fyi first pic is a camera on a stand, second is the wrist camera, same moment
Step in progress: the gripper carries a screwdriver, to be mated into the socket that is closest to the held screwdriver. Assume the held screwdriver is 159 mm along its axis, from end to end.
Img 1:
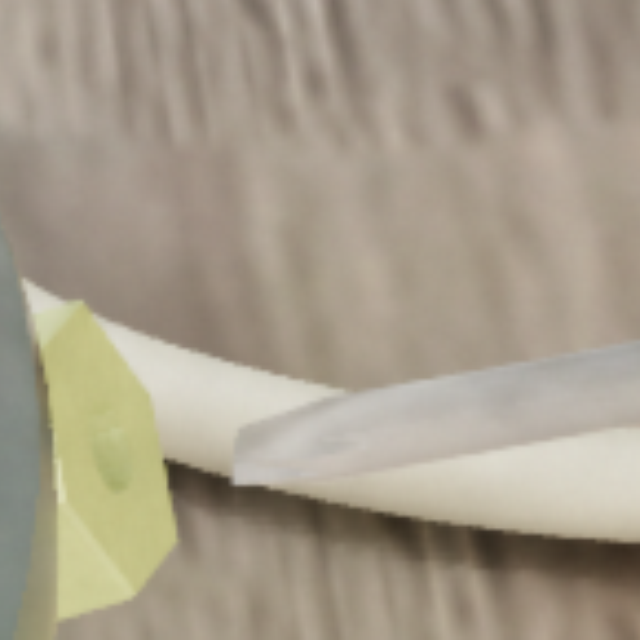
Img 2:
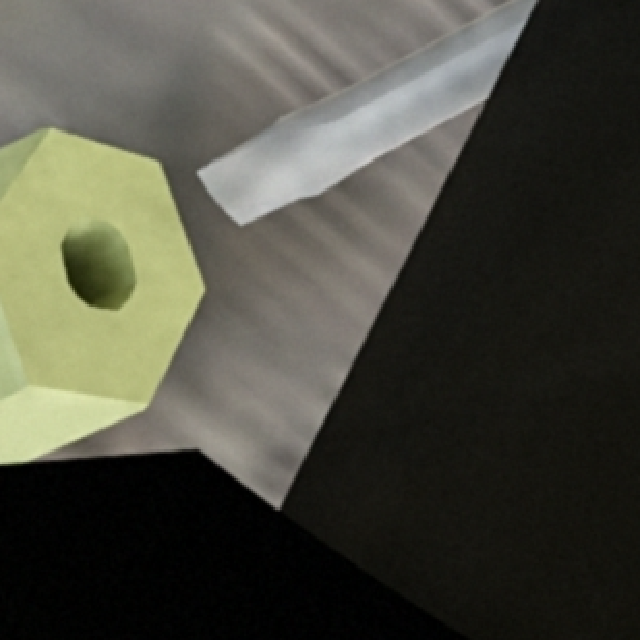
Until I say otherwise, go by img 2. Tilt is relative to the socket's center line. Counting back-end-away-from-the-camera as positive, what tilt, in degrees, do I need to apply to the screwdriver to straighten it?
-7 degrees
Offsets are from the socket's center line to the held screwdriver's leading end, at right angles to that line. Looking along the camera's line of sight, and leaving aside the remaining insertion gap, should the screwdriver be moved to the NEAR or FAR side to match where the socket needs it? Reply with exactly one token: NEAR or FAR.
NEAR
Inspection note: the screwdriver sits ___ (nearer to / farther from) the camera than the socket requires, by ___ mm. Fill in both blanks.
Farther from, 3.4 mm
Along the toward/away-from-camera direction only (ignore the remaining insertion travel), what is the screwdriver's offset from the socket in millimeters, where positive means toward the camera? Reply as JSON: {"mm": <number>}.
{"mm": -3.4}
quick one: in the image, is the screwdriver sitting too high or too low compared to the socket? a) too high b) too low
a
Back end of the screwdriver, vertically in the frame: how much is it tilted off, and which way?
3°, up
